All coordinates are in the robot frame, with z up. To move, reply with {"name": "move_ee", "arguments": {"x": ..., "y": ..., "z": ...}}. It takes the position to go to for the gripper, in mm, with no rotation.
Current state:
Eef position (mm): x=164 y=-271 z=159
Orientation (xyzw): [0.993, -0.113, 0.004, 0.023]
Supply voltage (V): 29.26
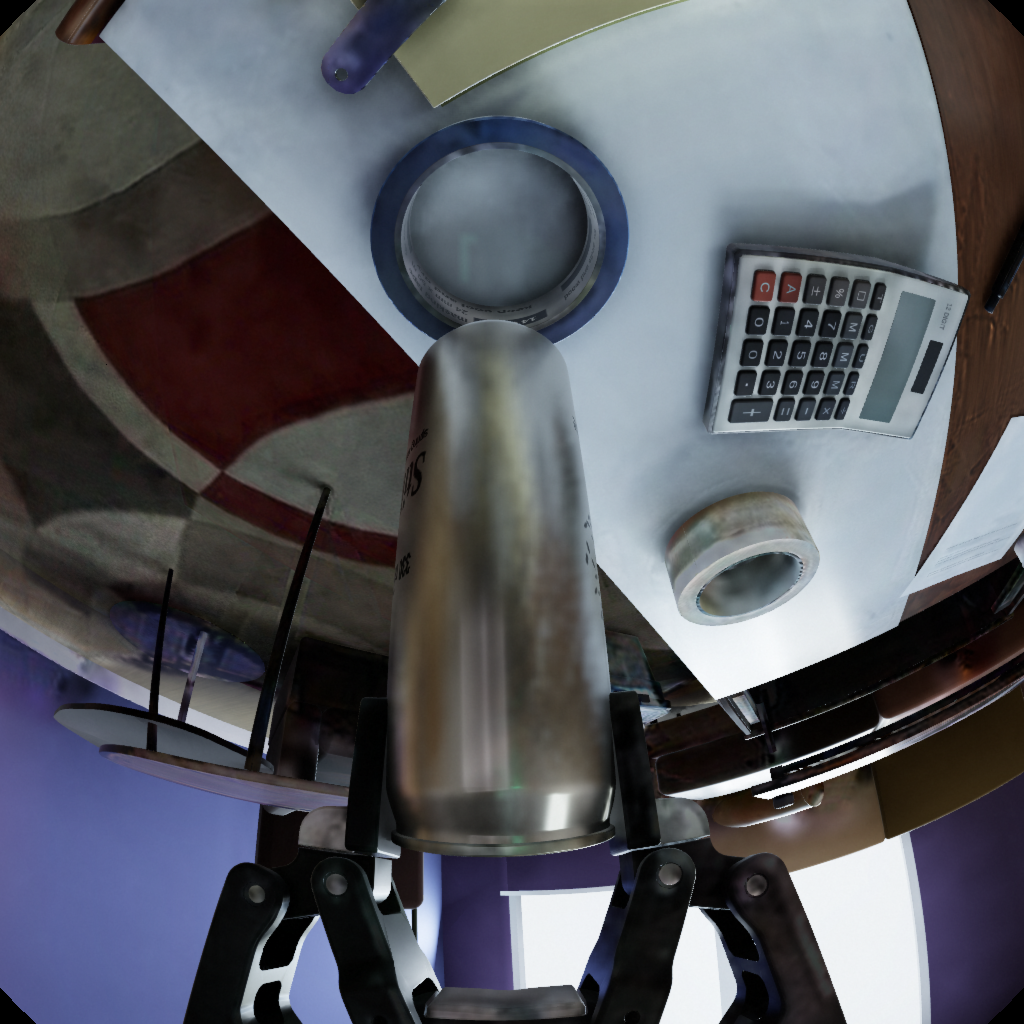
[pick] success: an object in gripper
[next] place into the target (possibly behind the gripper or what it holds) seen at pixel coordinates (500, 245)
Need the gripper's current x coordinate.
164
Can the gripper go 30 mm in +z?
{"name": "move_ee", "arguments": {"x": 164, "y": -271, "z": 189}}
